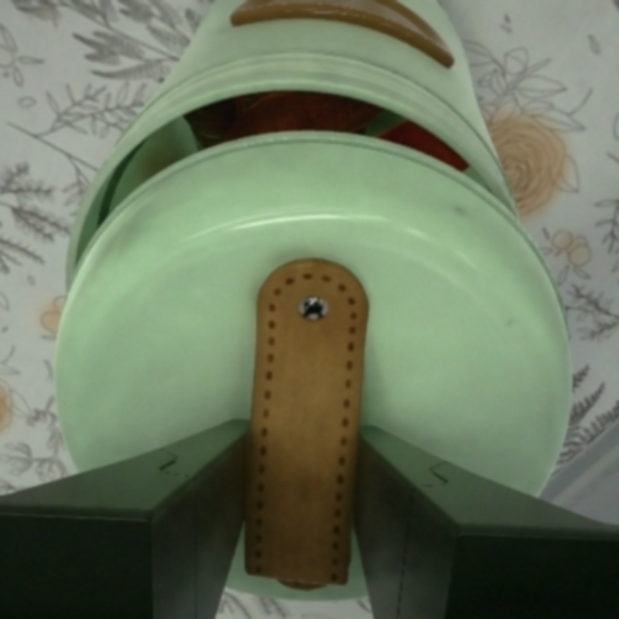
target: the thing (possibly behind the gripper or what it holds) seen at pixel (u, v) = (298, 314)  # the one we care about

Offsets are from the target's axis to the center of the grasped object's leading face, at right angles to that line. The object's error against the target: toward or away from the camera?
Away
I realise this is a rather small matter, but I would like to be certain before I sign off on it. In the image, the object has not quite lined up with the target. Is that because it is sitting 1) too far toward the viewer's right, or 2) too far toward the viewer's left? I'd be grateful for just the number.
1
